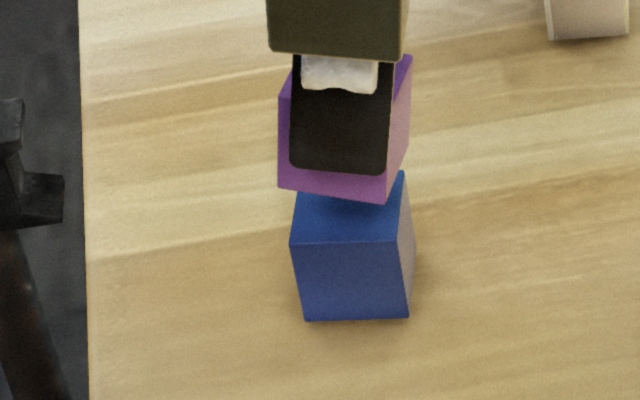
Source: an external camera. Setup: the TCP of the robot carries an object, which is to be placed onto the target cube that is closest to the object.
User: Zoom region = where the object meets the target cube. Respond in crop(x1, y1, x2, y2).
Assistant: crop(220, 60, 440, 280)
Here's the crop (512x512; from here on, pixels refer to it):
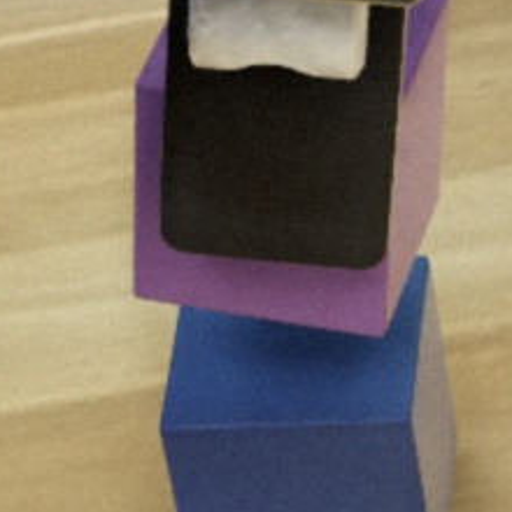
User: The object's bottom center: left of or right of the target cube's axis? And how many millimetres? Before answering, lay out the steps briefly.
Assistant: Bottom at [287, 249], target cube at [295, 339]
Gap along the axis ≈ 11.6 mm
Pushed straight on, it lands at [303, 337]
Its miss has a component of 8.9 px right
Scale that way ≈ 9.87 px/mm
Offset = 8.9 / 9.87 = 0.9 mm
Answer: Right, 0.9 mm
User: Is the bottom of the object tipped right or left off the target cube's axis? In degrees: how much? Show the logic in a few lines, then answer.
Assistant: Bottom at [287, 249]
10 mm back along its center line: [290, 166]
If it were straight, that would be at [273, 172]
The difference has a component of 17.5 px right
At about 10.13 px/mm, that's 17.5 / 10.13 = 1.7 mm
Its back end leans asin(1.7 / 10) = 10° that way, so its bottom points left
Answer: Left, 10°
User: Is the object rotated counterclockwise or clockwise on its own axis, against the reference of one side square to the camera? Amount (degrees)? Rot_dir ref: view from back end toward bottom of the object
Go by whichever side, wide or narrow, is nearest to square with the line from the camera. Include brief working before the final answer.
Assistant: Across its bottom, its midline runs from [164, 230] to [412, 269]
Square to the camera, that would run from [160, 245] to [415, 253]
So it's rolled about 13° clockwise
Answer: Clockwise, 13°
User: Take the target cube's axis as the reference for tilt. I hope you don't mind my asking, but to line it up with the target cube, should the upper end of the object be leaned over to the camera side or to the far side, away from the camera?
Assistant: Camera side
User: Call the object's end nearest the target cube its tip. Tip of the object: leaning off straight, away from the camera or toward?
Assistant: Toward
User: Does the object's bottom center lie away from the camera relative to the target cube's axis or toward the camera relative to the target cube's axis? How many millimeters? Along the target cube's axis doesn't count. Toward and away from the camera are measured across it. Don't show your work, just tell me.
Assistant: 0.0 mm
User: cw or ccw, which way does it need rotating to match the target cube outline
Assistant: ccw
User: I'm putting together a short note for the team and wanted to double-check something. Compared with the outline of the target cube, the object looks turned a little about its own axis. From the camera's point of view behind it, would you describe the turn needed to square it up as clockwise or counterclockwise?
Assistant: Counterclockwise
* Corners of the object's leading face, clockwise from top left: [196, 162], [440, 200], [383, 341], [131, 300]
